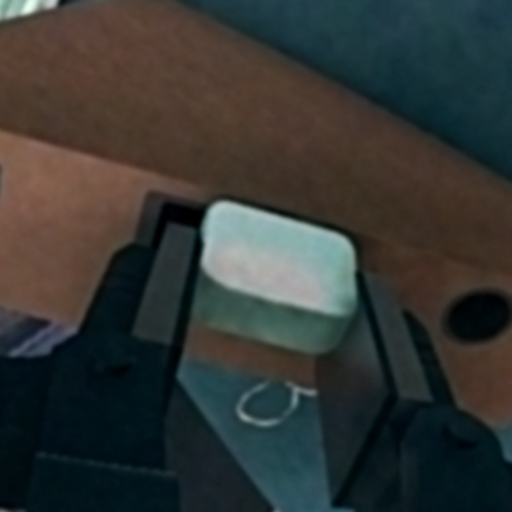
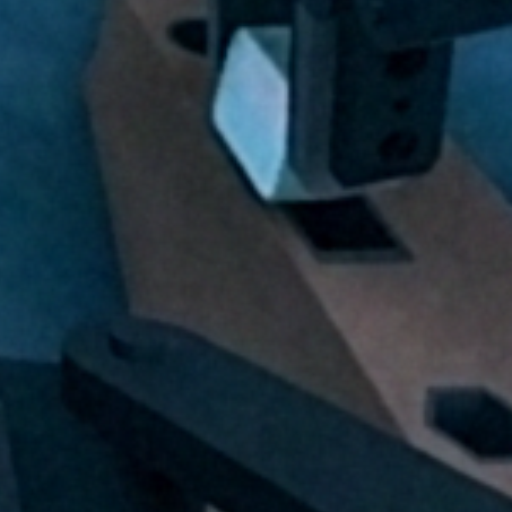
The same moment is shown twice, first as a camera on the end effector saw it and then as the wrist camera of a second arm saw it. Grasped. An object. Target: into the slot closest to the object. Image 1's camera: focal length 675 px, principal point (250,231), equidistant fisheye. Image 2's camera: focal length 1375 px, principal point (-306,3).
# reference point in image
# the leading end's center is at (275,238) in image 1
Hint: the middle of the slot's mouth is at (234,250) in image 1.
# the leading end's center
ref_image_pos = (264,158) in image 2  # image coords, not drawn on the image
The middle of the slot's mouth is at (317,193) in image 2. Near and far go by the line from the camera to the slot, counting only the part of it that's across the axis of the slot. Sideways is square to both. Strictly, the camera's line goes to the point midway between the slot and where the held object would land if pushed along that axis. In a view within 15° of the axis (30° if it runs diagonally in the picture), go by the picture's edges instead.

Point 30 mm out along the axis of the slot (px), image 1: (221,368)
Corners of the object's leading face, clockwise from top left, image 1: (213,197), (352,237), (333,276), (200,239)
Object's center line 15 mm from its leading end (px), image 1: (271,292)
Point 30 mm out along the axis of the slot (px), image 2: (358,47)
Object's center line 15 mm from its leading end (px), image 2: (282,89)
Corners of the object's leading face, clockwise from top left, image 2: (210,117), (261,115), (323,203), (268,205)
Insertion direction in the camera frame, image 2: [0.00, 0.87, 0.49]
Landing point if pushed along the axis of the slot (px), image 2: (260,174)
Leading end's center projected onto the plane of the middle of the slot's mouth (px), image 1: (275,226)
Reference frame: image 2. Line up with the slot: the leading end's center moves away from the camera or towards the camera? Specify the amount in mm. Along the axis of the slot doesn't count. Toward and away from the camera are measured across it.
0.9 mm towards
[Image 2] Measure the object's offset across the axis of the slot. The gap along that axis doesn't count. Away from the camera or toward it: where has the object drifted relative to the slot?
Away from it
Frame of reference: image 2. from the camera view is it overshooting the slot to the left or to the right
to the left
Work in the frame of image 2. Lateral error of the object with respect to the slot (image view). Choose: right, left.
Left
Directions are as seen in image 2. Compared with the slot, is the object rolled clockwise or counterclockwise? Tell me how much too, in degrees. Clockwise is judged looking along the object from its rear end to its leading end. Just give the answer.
1 degree counterclockwise
